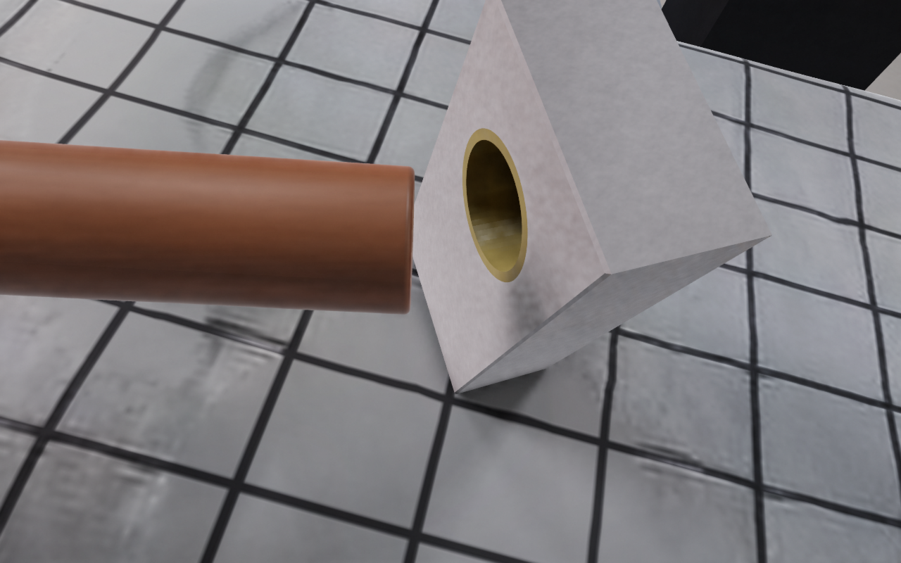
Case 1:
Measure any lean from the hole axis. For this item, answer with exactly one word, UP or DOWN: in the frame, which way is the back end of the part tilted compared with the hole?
UP
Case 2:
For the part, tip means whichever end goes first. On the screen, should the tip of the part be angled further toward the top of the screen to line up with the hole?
Yes
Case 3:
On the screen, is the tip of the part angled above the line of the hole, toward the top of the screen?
No
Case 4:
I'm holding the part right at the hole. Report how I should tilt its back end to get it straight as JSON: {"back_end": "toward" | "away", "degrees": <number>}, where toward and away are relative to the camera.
{"back_end": "toward", "degrees": 15}
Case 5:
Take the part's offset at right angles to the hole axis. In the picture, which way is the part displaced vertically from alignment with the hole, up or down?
Down
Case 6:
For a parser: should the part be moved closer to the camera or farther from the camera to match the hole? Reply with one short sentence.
It should be moved farther from the camera.
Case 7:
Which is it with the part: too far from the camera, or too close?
Too close to the camera, 9.9 mm.
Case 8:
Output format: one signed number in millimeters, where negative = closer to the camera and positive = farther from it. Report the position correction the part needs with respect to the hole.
9.9
